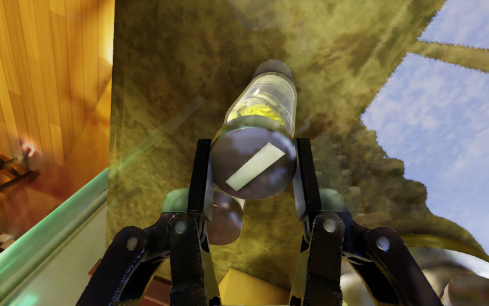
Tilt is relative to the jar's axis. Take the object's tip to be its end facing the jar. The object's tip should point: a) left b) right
b
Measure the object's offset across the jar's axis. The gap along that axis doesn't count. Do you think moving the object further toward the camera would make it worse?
No
